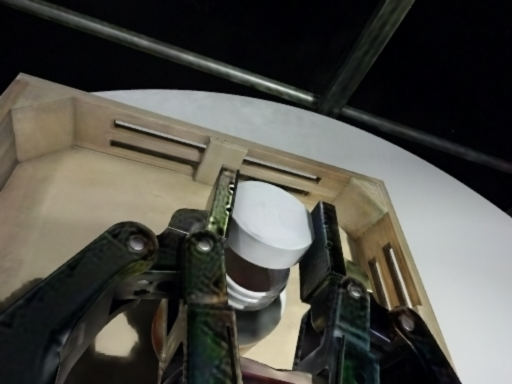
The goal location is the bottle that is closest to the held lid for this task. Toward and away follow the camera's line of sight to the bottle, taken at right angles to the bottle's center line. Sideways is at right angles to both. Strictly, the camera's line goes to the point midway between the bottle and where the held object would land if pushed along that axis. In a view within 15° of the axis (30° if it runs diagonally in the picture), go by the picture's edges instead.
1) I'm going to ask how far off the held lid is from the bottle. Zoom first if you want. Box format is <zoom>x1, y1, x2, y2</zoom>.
<zoom>160, 140, 350, 330</zoom>
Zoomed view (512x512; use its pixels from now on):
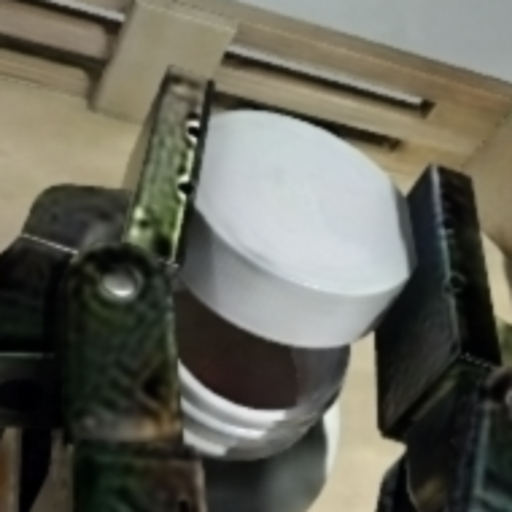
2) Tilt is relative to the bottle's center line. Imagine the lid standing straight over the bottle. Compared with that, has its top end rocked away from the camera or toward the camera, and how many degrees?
Away from the camera, 10 degrees.
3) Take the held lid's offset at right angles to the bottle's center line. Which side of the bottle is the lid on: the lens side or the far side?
the far side
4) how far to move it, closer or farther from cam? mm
closer, 4.5 mm
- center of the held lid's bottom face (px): (273, 246)
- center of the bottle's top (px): (253, 315)
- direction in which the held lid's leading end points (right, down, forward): [-0.38, 0.76, 0.54]
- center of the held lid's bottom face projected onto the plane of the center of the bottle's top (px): (247, 283)
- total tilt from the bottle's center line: 12 degrees
